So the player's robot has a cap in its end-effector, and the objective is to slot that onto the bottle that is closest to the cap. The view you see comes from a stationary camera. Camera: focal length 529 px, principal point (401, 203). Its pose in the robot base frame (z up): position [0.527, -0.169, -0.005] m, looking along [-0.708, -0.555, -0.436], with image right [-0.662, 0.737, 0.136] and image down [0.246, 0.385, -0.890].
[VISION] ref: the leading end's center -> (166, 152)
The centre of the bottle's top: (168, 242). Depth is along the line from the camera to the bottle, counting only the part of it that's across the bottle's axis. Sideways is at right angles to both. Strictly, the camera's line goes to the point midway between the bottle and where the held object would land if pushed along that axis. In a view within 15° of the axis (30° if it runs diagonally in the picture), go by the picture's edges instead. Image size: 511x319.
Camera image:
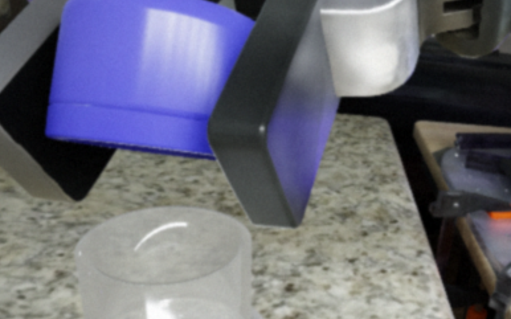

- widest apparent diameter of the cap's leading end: 226 px
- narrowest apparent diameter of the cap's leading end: 6 px
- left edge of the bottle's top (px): (73, 250)
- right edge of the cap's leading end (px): (269, 165)
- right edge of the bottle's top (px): (252, 235)
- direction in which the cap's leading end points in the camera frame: [-0.11, 0.99, 0.01]
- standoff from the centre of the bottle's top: 14 mm
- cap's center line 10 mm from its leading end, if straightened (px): (162, 85)
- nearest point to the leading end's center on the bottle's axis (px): (162, 156)
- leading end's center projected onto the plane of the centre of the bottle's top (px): (171, 237)

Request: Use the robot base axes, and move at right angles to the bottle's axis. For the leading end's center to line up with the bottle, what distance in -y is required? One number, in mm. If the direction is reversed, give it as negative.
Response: -1

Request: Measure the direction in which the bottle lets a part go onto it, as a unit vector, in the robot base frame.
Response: [0.00, 0.00, -1.00]

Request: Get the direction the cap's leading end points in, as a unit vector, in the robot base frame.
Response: [0.31, 0.29, -0.91]

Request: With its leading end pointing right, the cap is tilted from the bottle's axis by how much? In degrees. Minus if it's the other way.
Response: -9

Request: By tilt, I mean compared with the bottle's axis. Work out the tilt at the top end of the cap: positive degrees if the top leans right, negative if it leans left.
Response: +9°

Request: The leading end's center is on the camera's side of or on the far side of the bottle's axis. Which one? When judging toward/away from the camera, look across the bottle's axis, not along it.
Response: far side

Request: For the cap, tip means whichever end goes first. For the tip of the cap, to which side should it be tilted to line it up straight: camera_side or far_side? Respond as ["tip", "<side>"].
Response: ["tip", "far_side"]
